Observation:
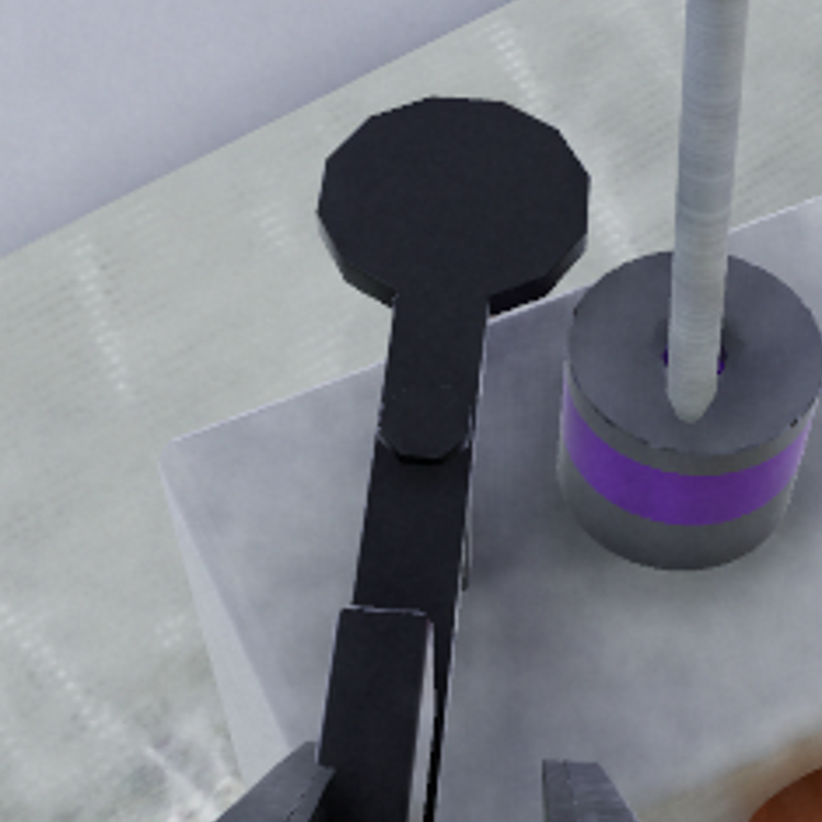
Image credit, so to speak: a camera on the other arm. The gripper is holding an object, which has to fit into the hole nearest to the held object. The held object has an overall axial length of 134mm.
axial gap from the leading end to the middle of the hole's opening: 0.9 mm
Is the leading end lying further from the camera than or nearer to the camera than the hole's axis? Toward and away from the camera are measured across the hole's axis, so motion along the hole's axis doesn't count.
nearer
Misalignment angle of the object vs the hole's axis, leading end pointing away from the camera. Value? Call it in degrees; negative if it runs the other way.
-1
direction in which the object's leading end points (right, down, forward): [0.04, 0.58, 0.81]
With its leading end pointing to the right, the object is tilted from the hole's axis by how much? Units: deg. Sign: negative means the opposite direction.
+4
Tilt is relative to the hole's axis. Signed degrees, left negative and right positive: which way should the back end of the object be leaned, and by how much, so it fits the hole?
+4°
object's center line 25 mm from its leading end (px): [700, 250]
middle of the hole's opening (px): [696, 347]
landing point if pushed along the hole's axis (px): [688, 418]
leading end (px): [689, 413]
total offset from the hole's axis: 9.5 mm
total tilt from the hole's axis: 4°
